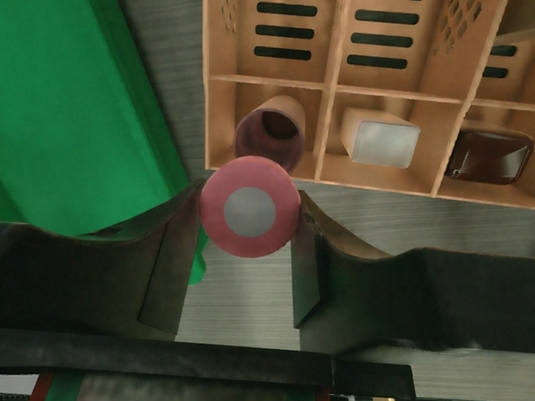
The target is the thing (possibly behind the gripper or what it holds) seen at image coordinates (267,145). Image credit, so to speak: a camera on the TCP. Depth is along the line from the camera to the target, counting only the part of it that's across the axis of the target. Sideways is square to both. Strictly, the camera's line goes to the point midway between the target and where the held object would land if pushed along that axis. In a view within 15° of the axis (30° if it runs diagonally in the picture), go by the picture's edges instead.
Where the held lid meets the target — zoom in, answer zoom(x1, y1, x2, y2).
zoom(160, 40, 410, 290)
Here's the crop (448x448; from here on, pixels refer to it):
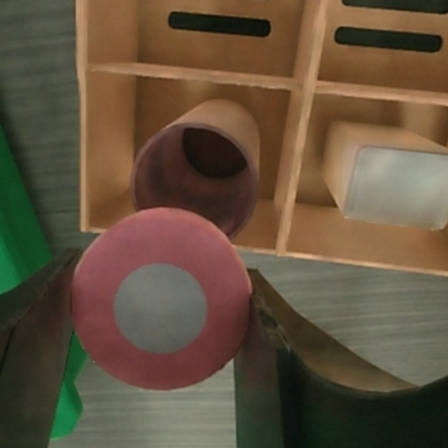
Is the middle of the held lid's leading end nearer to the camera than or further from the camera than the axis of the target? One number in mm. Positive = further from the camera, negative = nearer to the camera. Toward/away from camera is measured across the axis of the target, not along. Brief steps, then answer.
Leading end at (165,286), target at (193,189)
Gap along the axis ≈ 31.1 mm
Pushed straight on, it lands at (180,250)
Its miss has a component of 60.1 px further from the camera
Scale that way ≈ 2.92 px/mm
Offset = 60.1 / 2.92 = 20.6 mm
Answer: 20.6
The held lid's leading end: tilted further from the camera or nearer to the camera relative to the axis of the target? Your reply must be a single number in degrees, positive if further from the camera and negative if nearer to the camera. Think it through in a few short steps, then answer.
If it were straight, the held lid would be seen about 25° from end-on
It's seen about 12° from end-on
Its rear end leans 25 - 12 = 13° nearer to the camera, so its leading end points further from the camera
Answer: 13
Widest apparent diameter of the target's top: 131 px
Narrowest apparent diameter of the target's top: 126 px
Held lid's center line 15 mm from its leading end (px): (162,299)
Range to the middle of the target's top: 16.8 cm
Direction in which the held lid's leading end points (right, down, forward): [-0.01, -0.21, 0.98]
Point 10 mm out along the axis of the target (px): (189,196)
